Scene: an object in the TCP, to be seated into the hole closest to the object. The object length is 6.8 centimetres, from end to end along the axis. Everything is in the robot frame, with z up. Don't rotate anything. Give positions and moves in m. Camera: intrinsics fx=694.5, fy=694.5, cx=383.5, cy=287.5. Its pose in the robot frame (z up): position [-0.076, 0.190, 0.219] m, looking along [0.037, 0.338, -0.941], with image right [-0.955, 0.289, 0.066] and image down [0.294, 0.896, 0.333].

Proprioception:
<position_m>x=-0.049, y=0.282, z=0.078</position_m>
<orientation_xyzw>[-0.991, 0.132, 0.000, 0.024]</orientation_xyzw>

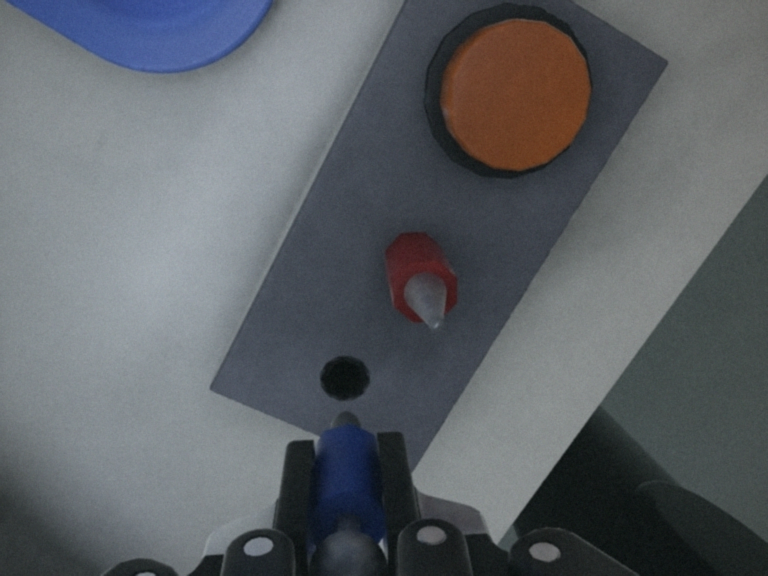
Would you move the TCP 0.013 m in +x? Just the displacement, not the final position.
x=0.013, y=0.000, z=0.000
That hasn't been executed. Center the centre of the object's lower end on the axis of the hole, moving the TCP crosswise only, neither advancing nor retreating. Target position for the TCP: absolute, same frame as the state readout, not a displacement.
x=-0.049, y=0.282, z=0.078
